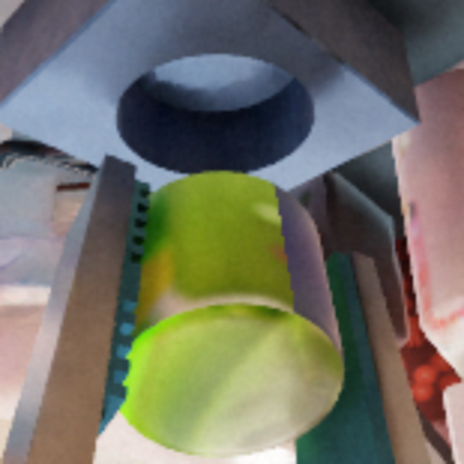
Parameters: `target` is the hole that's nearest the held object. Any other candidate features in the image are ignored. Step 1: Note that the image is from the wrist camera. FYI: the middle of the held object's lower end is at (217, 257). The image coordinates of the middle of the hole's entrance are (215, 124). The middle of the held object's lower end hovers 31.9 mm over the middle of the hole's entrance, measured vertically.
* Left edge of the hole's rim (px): (116, 126)
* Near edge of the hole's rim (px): (213, 54)
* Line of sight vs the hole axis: 53°
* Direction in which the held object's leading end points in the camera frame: [-0.06, -0.59, 0.80]
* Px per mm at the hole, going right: 4.5
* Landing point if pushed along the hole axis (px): (213, 126)
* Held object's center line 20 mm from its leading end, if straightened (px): (220, 354)
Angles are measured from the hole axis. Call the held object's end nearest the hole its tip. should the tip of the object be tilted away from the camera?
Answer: no
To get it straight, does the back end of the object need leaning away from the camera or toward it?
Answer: Away from the camera
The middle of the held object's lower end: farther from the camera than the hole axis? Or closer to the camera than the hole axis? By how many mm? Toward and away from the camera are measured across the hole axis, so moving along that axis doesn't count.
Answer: 1 mm farther
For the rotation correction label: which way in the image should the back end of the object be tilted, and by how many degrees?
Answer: Left, 2°
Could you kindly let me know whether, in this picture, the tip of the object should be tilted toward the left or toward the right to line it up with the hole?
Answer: The tip should be tilted toward the right.
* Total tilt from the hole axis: 27°
